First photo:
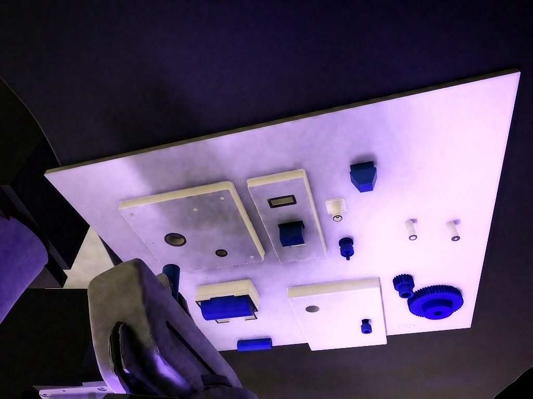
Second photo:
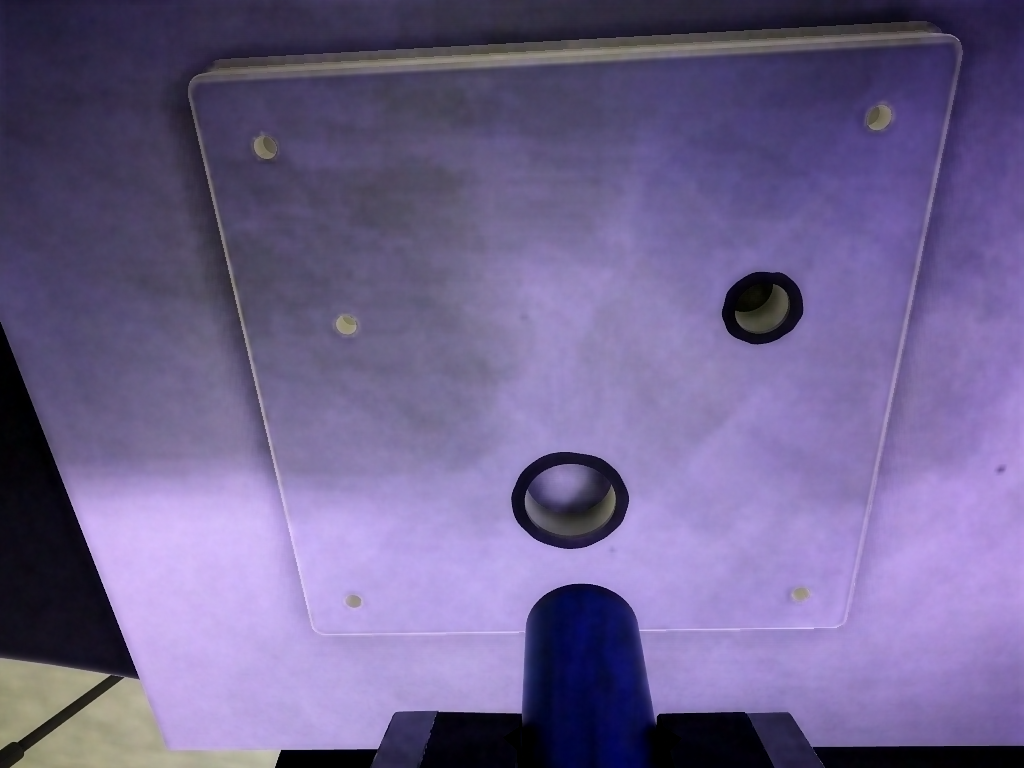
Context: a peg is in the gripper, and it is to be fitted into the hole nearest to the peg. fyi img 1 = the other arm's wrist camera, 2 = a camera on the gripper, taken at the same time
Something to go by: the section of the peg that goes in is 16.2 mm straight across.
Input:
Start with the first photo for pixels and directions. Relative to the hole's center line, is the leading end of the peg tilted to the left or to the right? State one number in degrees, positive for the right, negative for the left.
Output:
-6
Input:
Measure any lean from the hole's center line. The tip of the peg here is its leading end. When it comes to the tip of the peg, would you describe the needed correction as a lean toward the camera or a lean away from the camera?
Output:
Toward
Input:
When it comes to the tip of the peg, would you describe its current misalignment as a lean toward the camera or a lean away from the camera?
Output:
Away
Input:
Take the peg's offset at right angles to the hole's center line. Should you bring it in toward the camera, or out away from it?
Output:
Out away from it
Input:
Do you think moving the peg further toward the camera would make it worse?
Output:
Yes
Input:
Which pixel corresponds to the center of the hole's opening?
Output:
x=175, y=239
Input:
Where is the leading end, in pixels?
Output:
x=171, y=268
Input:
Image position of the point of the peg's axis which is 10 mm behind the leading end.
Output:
x=170, y=277
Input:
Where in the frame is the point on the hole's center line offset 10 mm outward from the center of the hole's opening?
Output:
x=173, y=247
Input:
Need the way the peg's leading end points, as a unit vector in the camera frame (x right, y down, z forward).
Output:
[-0.09, -0.68, 0.73]
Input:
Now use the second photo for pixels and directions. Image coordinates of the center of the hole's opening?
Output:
x=570, y=502
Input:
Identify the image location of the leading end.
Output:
x=581, y=629
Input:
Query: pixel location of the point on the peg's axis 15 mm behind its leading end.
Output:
x=586, y=706
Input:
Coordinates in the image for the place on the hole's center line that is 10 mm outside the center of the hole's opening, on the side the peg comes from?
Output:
x=572, y=536
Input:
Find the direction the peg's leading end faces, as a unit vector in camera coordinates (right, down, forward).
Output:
[0.05, -0.33, 0.94]
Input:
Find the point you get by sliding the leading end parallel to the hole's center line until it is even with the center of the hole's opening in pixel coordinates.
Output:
x=572, y=489
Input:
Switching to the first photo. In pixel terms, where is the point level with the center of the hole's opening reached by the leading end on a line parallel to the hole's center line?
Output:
x=178, y=239
